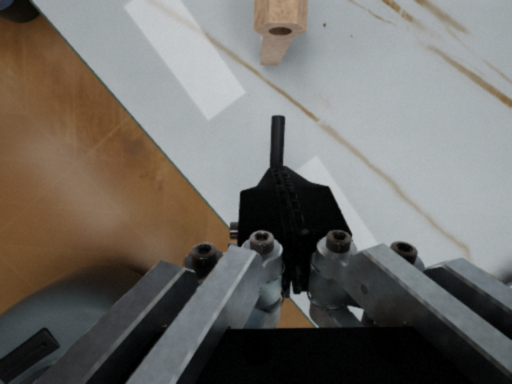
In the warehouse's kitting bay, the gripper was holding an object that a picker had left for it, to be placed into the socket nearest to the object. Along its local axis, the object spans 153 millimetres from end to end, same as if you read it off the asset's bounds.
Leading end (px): (278, 115)
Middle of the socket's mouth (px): (280, 31)
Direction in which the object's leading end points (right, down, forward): [0.03, -0.98, -0.19]
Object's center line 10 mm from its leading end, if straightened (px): (277, 139)
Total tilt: 1 deg
